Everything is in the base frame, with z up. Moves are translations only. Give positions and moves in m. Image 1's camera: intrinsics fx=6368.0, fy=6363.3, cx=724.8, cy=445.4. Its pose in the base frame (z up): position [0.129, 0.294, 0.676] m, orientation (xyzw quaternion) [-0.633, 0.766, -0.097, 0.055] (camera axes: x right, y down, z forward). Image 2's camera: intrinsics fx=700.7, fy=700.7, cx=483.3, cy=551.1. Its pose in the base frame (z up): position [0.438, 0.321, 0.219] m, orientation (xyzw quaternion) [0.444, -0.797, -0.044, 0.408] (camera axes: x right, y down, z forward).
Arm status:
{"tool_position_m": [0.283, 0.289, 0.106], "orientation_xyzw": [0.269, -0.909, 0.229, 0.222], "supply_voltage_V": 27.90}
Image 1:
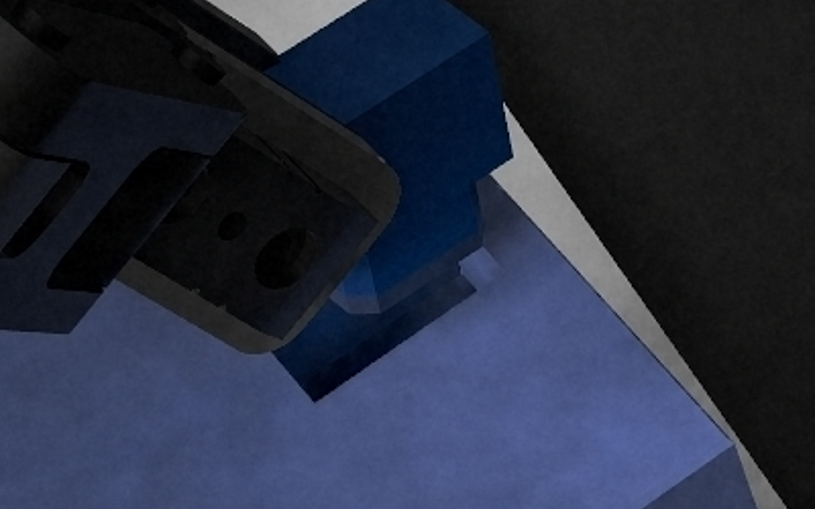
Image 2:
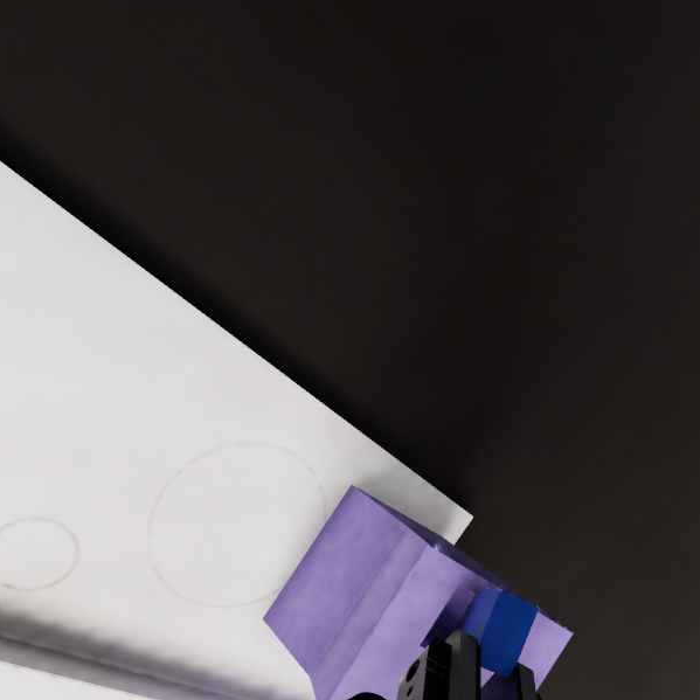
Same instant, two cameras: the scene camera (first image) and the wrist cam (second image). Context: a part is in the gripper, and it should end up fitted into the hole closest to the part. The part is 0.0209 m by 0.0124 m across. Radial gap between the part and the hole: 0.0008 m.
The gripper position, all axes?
[0.283, 0.289, 0.106]

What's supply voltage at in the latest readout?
27.90 V

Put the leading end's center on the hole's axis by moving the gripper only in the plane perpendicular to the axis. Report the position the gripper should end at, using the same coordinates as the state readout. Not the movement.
[0.284, 0.293, 0.105]
